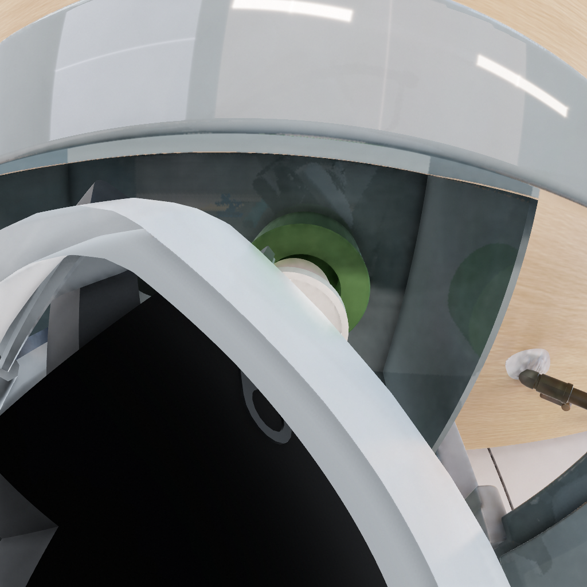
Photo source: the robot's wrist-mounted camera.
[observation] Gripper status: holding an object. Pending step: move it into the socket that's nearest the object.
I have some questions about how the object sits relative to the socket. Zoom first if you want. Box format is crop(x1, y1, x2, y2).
crop(220, 190, 390, 360)
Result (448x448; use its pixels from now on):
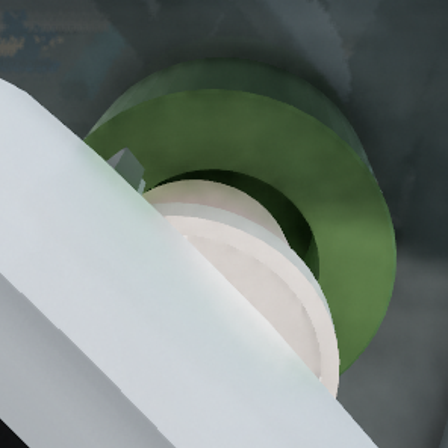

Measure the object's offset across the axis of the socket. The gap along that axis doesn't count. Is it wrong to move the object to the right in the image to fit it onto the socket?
No

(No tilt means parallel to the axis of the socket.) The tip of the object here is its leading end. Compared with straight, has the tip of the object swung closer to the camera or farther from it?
farther

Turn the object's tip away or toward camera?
toward

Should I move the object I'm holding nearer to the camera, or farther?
I should move it farther.

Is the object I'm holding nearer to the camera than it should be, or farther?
It's nearer than it should be.

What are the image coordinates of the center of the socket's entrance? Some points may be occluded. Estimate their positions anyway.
(214, 269)

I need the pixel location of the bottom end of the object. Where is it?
(196, 273)

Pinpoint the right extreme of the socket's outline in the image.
(317, 286)

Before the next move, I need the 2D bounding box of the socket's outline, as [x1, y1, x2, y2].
[111, 169, 319, 359]

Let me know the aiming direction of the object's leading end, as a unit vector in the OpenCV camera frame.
[0.08, -0.34, 0.94]

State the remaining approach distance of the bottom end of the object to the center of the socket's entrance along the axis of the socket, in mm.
10 mm

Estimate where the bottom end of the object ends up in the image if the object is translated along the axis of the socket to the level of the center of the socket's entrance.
(199, 256)
